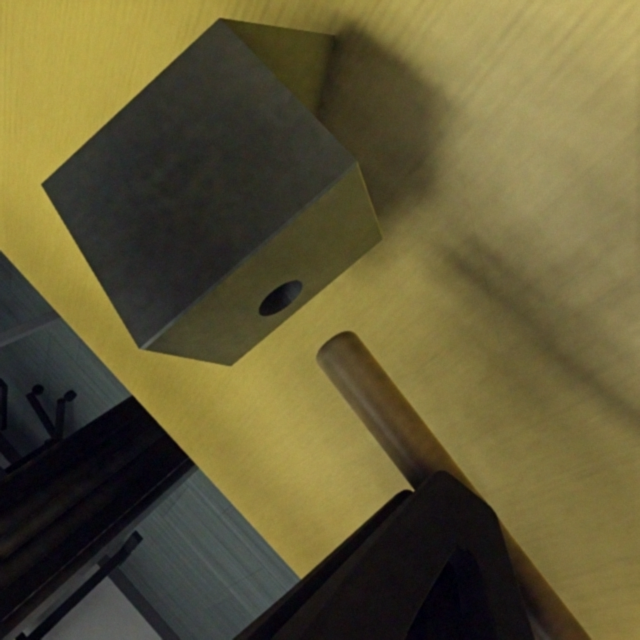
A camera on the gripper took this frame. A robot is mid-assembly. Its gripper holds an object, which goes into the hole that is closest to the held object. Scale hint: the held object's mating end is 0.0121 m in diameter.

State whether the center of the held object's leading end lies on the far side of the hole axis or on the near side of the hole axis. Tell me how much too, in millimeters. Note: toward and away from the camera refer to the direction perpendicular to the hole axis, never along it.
Far side, 6.4 mm
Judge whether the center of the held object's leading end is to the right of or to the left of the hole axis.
Right
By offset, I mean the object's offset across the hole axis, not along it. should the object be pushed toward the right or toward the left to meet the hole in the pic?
toward the left
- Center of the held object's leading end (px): [331, 342]
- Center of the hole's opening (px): [281, 298]
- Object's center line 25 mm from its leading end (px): [396, 426]
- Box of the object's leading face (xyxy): [312, 327, 350, 357]
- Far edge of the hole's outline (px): [287, 306]
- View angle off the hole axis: 67°
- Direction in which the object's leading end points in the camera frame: [-0.59, -0.75, 0.31]
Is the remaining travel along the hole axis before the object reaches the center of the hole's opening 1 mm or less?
No
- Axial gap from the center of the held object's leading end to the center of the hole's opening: 14.8 mm
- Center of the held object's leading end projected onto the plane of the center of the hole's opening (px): [297, 298]
